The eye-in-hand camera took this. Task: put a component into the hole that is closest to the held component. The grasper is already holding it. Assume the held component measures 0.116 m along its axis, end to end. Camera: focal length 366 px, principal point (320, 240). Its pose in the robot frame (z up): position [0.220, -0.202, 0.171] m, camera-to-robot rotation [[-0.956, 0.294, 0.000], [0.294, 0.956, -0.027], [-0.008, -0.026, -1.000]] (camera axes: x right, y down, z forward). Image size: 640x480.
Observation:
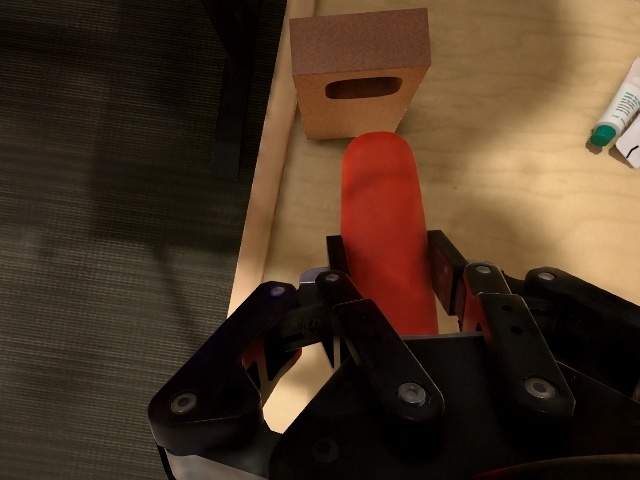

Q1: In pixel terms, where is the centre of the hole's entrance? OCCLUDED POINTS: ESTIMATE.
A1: (363, 88)
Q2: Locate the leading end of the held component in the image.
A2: (375, 135)
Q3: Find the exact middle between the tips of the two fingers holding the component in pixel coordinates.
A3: (382, 250)
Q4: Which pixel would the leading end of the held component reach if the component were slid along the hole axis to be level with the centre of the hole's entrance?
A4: (372, 90)
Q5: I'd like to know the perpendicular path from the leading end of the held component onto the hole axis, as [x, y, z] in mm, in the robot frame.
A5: [4.5, -1.1, 2.6]
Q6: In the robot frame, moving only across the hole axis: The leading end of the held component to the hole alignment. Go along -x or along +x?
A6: +x
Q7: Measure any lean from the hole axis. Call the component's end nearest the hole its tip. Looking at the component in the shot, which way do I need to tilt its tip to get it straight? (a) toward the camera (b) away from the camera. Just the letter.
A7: a
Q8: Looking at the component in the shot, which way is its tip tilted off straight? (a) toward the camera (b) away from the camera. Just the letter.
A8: b
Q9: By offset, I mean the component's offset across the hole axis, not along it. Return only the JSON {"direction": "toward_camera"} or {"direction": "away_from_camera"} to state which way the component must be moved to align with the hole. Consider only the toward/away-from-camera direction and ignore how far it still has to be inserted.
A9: {"direction": "toward_camera"}
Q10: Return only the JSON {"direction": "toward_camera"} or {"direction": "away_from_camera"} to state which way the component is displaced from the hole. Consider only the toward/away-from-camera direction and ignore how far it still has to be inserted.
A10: {"direction": "away_from_camera"}
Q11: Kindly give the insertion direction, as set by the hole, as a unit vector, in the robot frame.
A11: [-0.23, -0.97, 0.00]
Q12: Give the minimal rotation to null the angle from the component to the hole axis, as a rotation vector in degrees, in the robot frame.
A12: [-3, 1, 0]
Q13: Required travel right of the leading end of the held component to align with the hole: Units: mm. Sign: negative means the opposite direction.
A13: -4.2
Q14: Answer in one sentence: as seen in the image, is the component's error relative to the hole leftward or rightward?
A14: Its error is rightward.
